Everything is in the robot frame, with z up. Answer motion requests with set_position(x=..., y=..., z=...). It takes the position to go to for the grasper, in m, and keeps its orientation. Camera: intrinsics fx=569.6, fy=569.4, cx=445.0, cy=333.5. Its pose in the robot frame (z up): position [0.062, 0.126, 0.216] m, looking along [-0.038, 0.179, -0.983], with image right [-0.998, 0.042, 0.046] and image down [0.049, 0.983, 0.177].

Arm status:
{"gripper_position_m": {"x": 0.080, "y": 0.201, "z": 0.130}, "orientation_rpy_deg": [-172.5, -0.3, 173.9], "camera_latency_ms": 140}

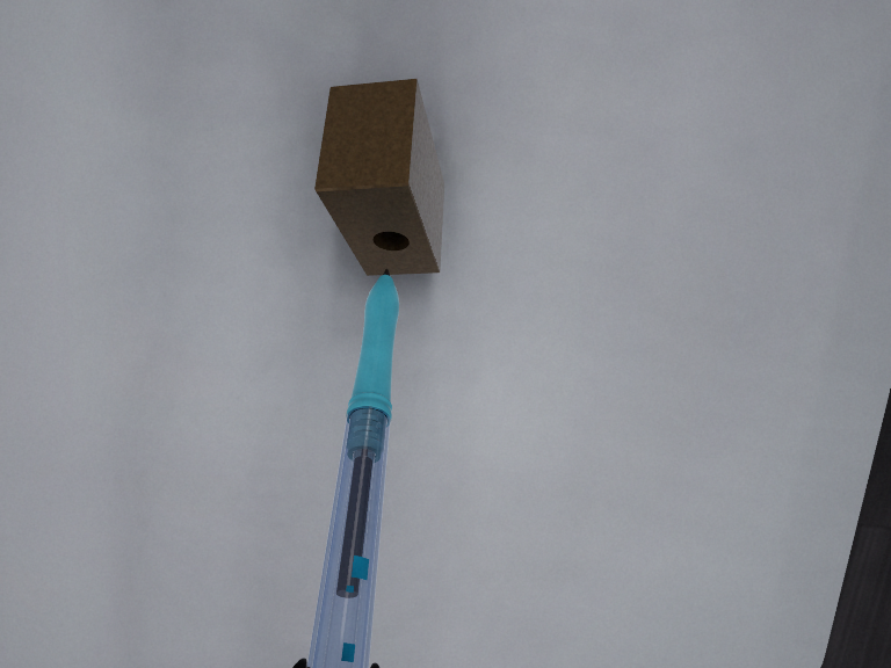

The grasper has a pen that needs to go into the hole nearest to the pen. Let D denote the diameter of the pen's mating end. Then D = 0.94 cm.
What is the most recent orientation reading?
[-172.5, -0.3, 173.9]
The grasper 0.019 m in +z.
set_position(x=0.080, y=0.201, z=0.149)
